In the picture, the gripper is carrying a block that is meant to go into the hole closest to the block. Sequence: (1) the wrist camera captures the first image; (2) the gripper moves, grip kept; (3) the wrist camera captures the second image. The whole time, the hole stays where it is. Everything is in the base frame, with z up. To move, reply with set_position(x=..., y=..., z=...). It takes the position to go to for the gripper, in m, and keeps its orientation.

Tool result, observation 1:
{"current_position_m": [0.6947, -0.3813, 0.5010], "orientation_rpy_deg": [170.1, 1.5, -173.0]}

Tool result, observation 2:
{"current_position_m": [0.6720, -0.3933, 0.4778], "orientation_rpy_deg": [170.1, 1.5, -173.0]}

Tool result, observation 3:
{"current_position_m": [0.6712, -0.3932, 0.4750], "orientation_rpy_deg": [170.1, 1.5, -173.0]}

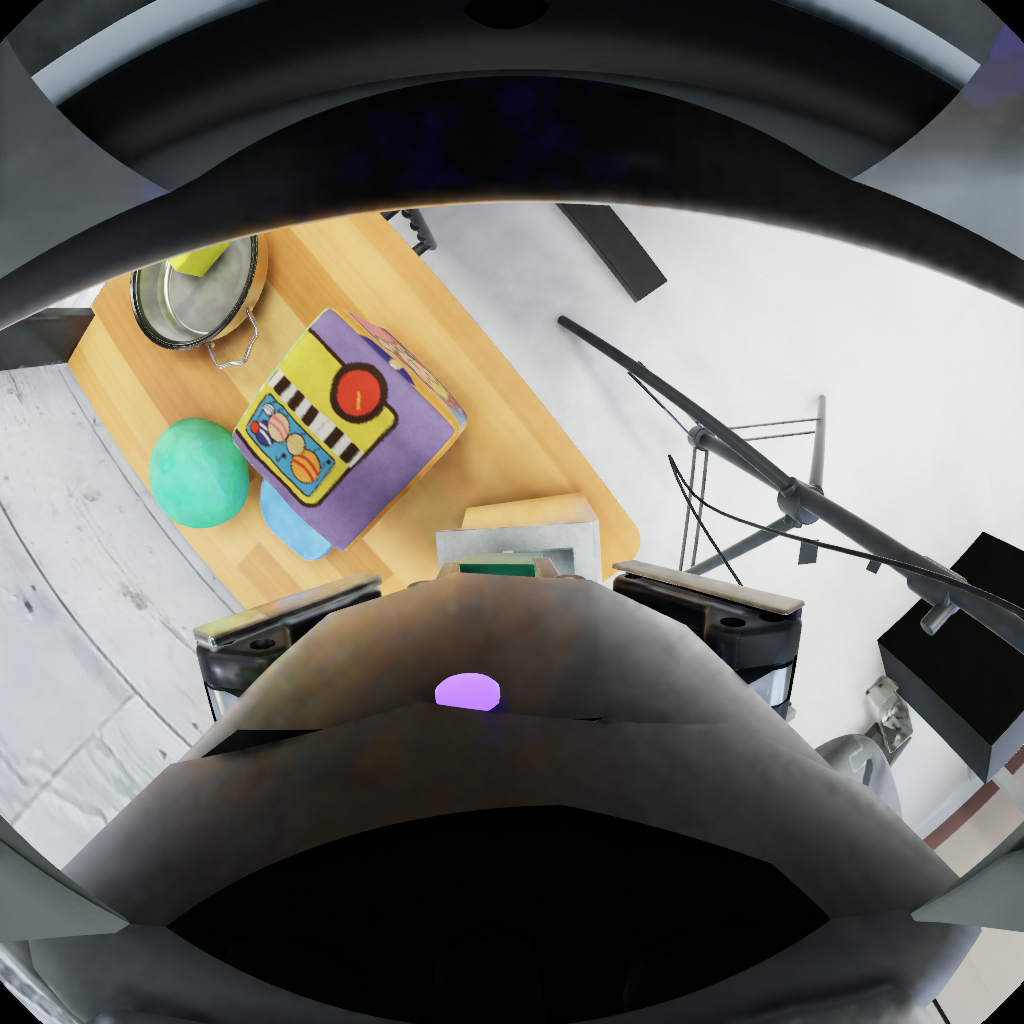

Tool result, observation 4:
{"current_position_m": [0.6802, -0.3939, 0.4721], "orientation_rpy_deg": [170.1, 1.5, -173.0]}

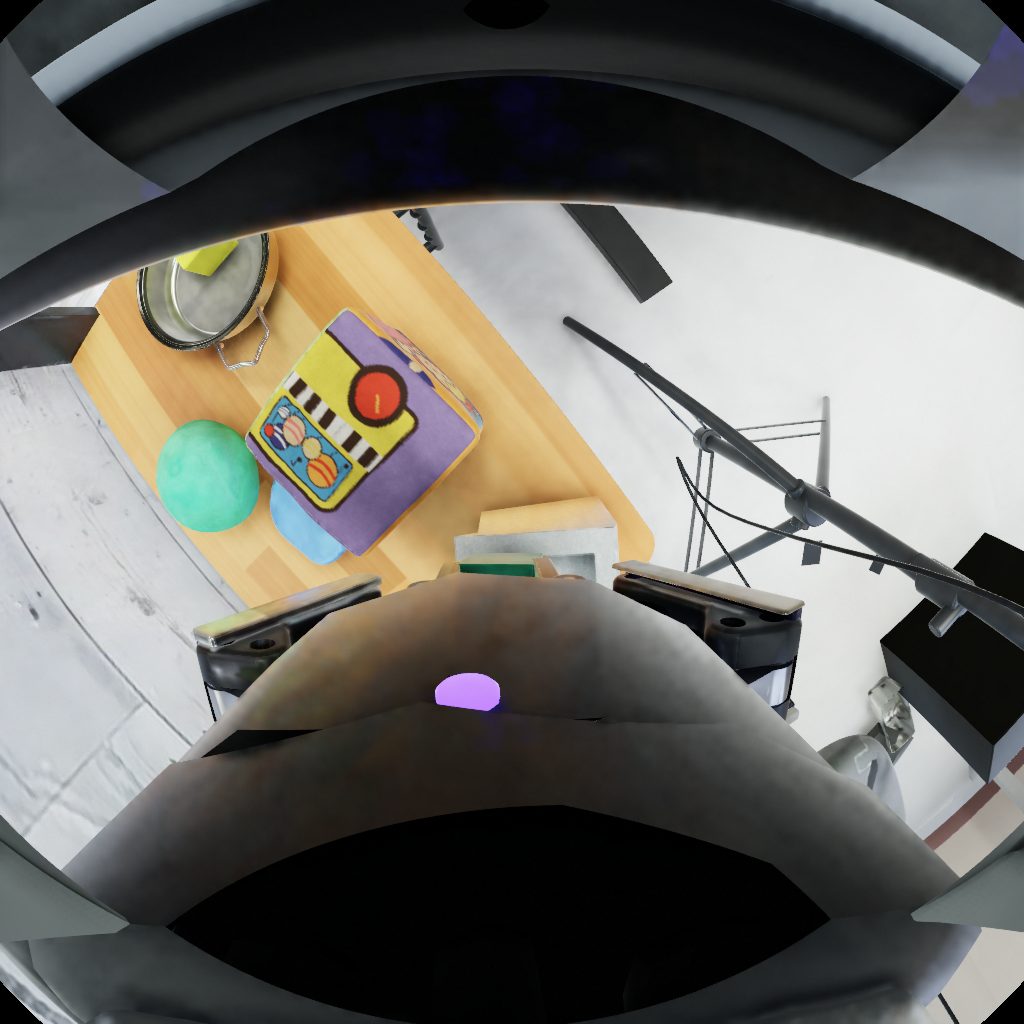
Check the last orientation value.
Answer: [170.1, 1.5, -173.0]
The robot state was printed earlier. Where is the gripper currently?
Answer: [0.6802, -0.3939, 0.4721]
